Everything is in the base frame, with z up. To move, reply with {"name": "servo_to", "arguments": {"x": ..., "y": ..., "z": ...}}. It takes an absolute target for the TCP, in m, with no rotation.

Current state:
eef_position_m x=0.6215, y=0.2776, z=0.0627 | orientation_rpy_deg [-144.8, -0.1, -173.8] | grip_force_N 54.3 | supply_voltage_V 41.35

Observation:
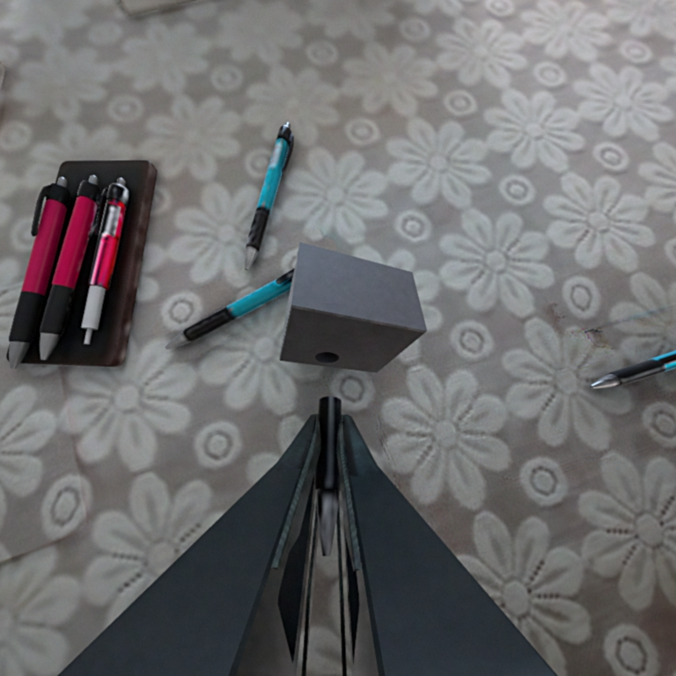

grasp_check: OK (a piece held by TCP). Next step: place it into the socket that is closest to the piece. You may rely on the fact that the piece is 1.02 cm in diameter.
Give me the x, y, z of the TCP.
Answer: x=0.6215, y=0.2776, z=0.0627
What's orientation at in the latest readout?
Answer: [-144.8, -0.1, -173.8]
